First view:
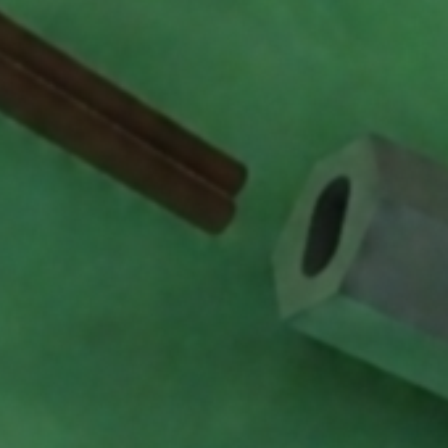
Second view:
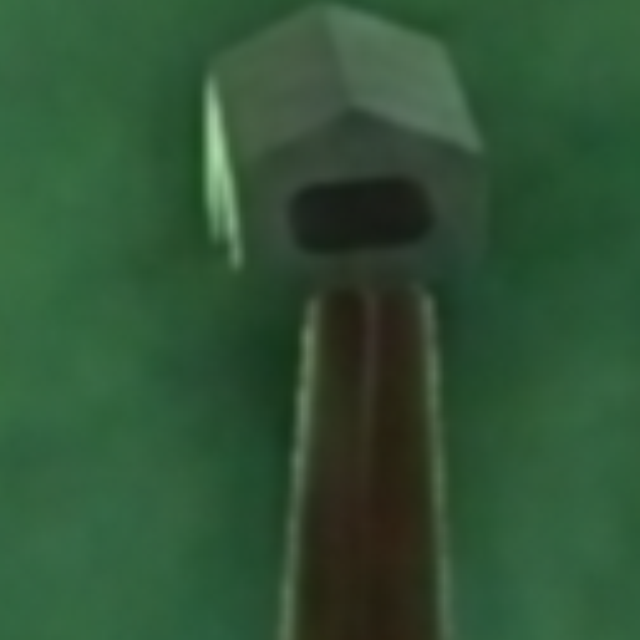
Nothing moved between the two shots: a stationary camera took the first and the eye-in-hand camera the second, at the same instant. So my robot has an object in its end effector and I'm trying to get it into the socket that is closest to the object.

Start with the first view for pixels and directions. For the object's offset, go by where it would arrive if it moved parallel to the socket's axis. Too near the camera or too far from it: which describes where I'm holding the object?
Too far from it.
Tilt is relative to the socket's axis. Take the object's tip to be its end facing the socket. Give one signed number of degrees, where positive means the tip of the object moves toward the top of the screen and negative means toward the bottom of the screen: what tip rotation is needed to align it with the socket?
6
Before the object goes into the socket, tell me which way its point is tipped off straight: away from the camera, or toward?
Toward
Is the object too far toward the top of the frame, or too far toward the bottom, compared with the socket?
Too far toward the bottom
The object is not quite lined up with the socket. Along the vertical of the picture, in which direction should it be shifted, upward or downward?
Upward
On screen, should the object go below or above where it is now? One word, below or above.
above
